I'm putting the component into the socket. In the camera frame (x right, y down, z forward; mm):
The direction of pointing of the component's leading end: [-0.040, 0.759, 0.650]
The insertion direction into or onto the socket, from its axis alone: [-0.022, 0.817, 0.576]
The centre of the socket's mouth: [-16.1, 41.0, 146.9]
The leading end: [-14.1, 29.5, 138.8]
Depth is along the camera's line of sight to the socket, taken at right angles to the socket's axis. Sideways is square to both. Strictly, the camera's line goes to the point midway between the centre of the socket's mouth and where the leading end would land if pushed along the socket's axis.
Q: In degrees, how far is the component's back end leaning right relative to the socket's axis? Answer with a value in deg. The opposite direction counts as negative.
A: 0
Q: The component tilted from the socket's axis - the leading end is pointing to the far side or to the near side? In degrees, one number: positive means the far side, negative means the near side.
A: 6
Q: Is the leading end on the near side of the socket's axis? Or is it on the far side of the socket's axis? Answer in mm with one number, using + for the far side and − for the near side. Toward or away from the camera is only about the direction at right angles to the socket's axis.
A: -0.3
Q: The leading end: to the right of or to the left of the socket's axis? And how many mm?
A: Right, 1.6 mm
